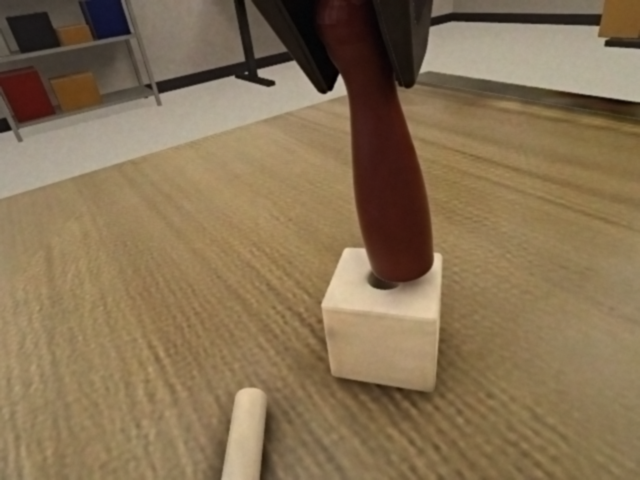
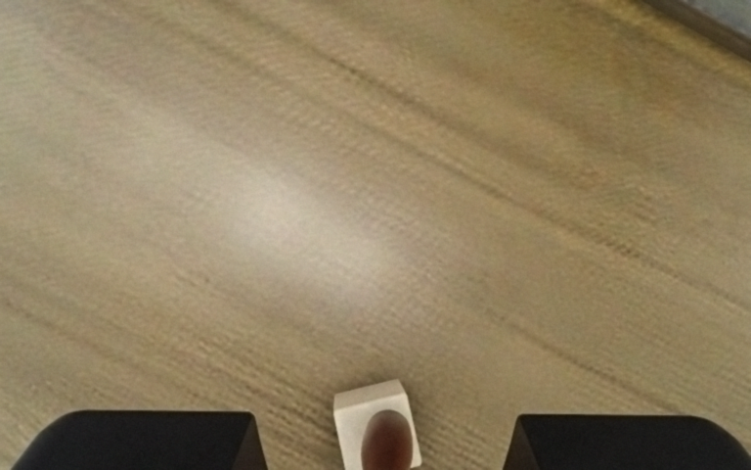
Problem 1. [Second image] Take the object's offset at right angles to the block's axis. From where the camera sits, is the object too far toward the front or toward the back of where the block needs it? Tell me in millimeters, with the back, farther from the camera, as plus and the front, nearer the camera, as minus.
-2 mm
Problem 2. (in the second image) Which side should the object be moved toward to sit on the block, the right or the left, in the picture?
left
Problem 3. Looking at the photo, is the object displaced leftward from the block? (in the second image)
No
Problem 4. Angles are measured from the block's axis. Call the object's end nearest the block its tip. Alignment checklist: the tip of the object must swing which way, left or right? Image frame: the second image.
left
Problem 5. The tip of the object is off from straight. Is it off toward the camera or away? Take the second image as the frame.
toward
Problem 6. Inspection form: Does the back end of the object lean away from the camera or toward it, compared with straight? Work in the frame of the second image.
The back end leans 2° away from the camera.
